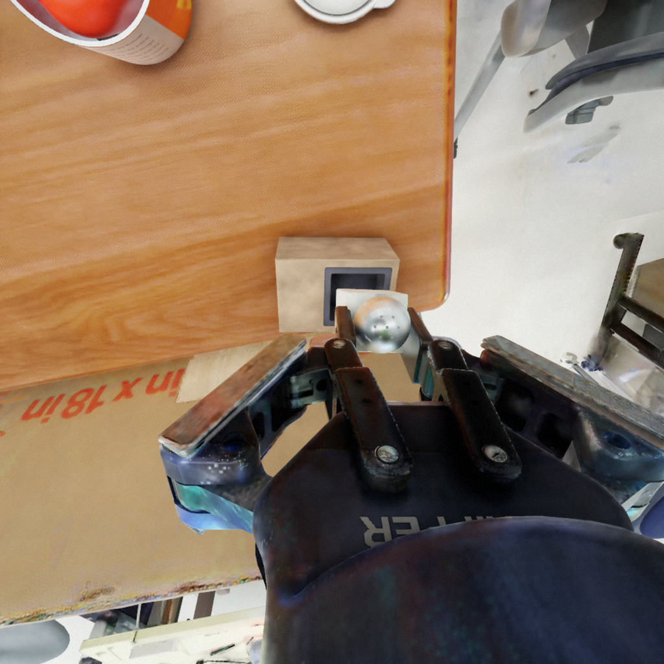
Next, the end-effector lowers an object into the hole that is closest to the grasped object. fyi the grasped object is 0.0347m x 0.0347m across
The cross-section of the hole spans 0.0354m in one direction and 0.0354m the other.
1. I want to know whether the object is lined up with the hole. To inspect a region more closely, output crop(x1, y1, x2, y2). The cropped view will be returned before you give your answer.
crop(220, 230, 480, 490)
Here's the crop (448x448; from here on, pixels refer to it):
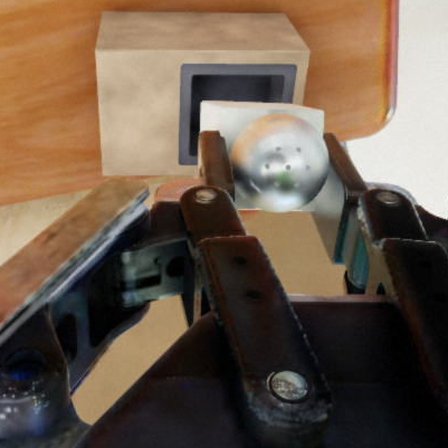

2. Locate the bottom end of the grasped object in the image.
(244, 148)

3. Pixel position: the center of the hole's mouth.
(235, 117)

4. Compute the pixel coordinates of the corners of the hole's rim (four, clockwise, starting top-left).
(191, 74), (285, 74), (274, 155), (188, 156)

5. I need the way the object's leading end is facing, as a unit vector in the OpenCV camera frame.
[-0.04, -0.10, 0.99]

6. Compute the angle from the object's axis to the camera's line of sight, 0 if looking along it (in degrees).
8

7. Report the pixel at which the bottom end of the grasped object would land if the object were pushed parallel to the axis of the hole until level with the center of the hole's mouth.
(239, 131)

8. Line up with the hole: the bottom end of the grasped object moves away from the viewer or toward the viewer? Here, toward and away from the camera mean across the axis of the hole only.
toward

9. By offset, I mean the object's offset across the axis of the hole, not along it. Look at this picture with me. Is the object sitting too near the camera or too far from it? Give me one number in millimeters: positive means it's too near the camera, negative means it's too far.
-6.9 mm

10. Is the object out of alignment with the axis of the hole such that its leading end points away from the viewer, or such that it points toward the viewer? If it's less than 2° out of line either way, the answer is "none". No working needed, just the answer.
away

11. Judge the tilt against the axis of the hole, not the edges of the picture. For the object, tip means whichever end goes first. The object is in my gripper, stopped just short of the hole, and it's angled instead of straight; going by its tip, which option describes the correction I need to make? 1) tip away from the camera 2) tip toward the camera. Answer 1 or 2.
2

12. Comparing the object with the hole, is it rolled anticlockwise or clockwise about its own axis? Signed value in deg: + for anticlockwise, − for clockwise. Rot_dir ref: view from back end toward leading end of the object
-2

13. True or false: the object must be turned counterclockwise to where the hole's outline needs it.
True
